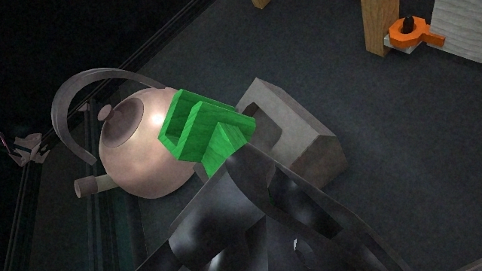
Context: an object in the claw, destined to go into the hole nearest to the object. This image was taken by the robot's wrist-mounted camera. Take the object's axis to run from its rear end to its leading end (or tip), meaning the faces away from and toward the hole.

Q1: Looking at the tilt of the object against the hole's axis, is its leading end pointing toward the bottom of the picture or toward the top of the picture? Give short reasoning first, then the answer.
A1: Leading end at [235, 135]
30 mm back along its center line: [194, 126]
If it were straight, that would be at [199, 133]
The difference has a component of 7.6 px toward the top of the picture
At about 2.03 px/mm, that's 7.6 / 2.03 = 3.7 mm
Its rear end leans asin(3.7 / 30) = 7° that way, so its leading end points toward the bottom of the picture
=> down
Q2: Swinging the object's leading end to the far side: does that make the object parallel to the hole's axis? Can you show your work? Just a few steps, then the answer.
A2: If it were straight, the object would be seen about 36° from end-on
It's seen about 45° from end-on
Its rear end leans 45 - 36 = 9° to the far side, so its leading end points to the near side
=> yes
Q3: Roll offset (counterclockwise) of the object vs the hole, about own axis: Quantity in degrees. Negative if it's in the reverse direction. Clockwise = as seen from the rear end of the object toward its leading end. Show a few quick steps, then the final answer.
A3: Across its leading end, its midline runs from [226, 156] to [245, 113]
Matched to the hole, that would run from [222, 152] to [249, 117]
So it's rolled about 16° counterclockwise
=> 16
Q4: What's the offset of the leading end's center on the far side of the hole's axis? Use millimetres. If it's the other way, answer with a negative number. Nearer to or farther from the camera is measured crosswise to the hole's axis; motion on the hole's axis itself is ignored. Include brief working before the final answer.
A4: Leading end at [235, 135], hole at [250, 137]
Gap along the axis ≈ 3.9 mm
Pushed straight in, it lands at [239, 135]
Its miss has a component of 10.8 px to the far side
Scale that way ≈ 1.41 px/mm
Offset = 10.8 / 1.41 = 7.7 mm
=> 7.7
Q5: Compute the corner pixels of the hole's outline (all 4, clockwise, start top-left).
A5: [251, 99], [285, 132], [248, 176], [220, 142]
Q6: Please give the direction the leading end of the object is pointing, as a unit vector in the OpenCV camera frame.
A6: [0.67, 0.16, 0.72]
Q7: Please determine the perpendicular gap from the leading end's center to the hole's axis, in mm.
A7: 7.7 mm
